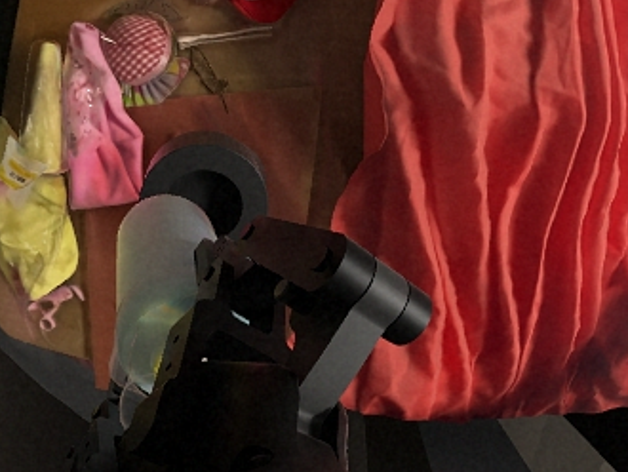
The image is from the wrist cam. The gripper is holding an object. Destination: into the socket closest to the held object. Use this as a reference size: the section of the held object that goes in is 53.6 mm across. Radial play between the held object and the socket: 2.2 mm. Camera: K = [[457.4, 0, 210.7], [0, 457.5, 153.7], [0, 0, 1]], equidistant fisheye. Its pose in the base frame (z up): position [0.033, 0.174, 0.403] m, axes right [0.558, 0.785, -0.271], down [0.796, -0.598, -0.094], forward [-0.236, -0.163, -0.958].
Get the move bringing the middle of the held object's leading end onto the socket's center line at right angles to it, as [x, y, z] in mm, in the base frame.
[23.0, 7.2, -12.0]
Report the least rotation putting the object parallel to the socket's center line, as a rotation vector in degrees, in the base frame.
[8, -2, -4]
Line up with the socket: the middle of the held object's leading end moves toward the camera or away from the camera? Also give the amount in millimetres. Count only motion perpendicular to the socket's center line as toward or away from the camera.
away, 14.0 mm
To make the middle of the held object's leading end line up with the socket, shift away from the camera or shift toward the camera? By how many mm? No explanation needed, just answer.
away, 14.0 mm
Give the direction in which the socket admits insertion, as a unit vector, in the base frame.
[-0.46, 0.00, -0.89]
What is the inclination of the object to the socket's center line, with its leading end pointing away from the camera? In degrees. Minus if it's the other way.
5
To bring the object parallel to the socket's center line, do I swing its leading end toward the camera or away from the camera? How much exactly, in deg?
toward, 5 degrees
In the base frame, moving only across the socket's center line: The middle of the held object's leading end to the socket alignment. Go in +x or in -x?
+x
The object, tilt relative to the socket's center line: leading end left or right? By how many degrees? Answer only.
left, 8 degrees
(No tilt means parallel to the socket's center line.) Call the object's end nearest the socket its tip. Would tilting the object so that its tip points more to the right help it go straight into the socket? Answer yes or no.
yes
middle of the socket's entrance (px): [203, 207]
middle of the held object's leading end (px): [165, 237]
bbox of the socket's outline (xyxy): [164, 169, 242, 242]
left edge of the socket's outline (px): [164, 204]
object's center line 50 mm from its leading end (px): [173, 278]
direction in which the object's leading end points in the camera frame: [-0.17, -0.21, 0.96]
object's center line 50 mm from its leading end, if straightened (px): [157, 286]
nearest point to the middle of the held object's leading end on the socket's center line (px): [204, 262]
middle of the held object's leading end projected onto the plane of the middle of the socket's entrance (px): [173, 187]
